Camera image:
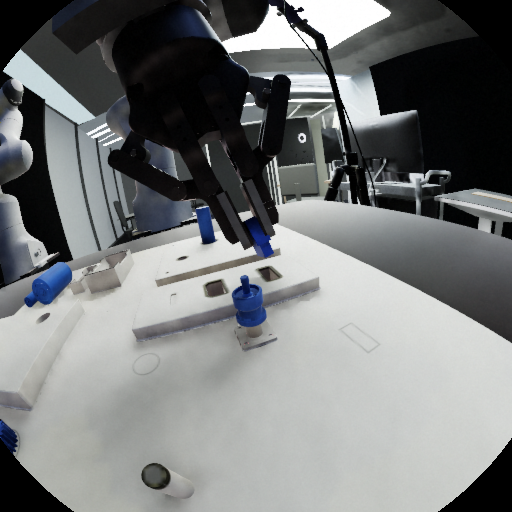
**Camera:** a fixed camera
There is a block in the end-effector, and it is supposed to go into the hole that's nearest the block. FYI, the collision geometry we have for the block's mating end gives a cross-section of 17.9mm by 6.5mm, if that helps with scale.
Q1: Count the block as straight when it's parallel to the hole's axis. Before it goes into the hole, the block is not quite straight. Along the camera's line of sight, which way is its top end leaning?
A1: Away from the camera
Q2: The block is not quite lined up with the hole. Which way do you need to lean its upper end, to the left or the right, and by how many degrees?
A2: To the right, 17°
